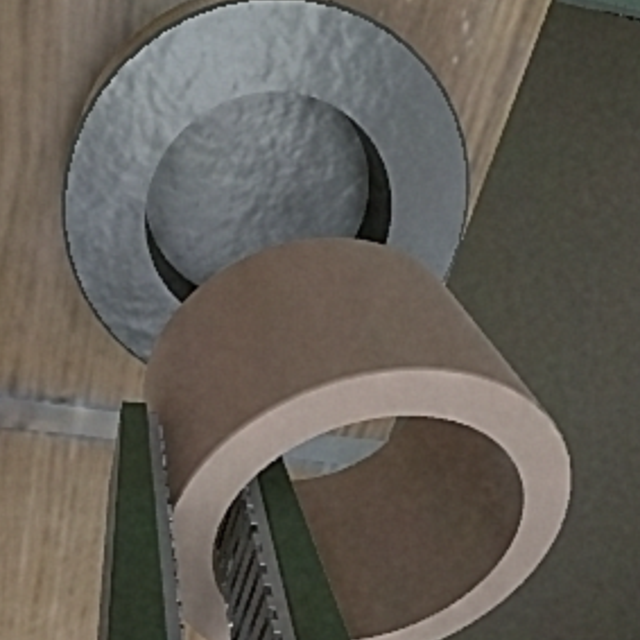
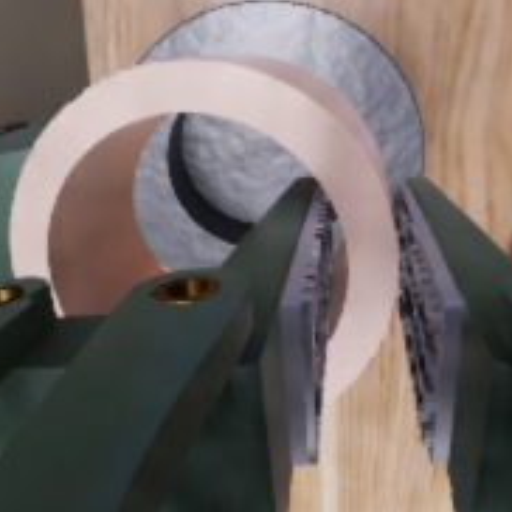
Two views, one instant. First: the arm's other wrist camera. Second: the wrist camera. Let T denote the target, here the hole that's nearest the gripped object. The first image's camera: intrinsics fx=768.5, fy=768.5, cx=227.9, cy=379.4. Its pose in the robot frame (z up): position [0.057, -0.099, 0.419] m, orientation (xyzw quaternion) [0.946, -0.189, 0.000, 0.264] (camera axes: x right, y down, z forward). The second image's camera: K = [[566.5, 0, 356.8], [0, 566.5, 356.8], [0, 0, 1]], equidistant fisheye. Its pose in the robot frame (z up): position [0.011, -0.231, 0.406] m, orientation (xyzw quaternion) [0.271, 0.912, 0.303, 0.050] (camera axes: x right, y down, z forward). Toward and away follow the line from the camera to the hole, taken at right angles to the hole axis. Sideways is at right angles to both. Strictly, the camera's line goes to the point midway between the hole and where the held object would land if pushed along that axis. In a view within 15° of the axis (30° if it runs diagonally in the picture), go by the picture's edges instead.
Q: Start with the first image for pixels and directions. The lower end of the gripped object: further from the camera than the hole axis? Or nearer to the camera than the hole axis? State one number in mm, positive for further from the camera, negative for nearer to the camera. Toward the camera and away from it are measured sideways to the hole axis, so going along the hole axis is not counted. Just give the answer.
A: 10
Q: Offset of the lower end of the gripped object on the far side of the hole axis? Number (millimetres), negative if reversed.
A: 10
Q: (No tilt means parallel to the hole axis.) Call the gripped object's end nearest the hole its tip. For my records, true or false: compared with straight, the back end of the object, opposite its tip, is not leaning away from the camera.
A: False
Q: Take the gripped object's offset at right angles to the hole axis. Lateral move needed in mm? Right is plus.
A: 8 mm
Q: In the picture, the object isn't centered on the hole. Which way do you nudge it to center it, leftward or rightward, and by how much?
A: Rightward, 8 mm
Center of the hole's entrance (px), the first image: (269, 222)
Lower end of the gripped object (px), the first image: (307, 387)
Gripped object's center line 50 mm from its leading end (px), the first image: (370, 541)
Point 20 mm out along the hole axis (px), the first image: (279, 243)
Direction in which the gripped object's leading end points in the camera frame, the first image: [-0.15, -0.57, 0.81]
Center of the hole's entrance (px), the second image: (263, 161)
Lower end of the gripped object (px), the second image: (238, 201)
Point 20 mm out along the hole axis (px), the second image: (259, 175)
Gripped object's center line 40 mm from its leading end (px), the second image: (201, 254)
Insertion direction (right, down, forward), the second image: [-0.07, -0.58, 0.81]
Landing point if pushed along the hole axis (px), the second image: (263, 131)
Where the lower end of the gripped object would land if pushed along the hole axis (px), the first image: (259, 258)
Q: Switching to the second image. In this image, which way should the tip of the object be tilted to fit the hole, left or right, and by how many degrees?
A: Left, 4 degrees
